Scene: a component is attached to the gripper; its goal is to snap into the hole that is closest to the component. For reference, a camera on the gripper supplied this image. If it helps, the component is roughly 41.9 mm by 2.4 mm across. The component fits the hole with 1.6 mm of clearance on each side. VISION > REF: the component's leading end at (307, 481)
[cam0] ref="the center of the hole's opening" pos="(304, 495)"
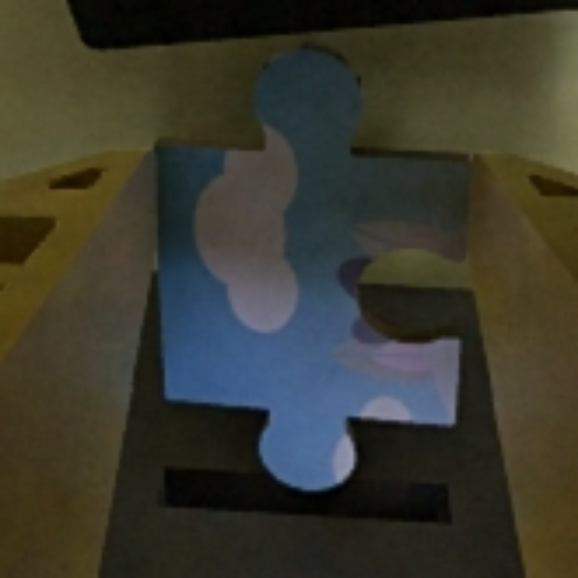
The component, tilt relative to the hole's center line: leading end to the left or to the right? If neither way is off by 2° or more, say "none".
right

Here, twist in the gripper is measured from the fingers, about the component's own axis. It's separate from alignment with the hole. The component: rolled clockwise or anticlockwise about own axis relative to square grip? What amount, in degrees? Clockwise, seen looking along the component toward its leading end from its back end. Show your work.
Across its leading end, its midline runs from (279, 478) to (336, 484)
Square in the fingers, that would run from (279, 481) to (336, 481)
So it's rolled about 6° clockwise
Answer: clockwise, 6°

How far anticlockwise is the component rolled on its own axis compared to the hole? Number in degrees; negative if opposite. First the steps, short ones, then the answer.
Across its leading end, its midline runs from (279, 478) to (336, 484)
Matched to the hole, that would run from (279, 481) to (336, 482)
So it's rolled about 5° clockwise
Answer: -5

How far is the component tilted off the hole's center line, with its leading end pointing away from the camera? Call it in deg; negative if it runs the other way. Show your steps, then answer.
Leading end at (307, 481)
50 mm back along its center line: (308, 187)
If it were straight, that would be at (331, 254)
The difference has a component of 71.7 px further from the camera
At about 6.17 px/mm, that's 71.7 / 6.17 = 11.6 mm
Its back end leans asin(11.6 / 50) = 13° that way, so its leading end points nearer to the camera
Answer: -13
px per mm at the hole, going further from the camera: 7.2
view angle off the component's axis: 40°
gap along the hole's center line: 4.7 mm
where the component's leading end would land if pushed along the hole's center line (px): (305, 498)
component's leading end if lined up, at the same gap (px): (306, 478)
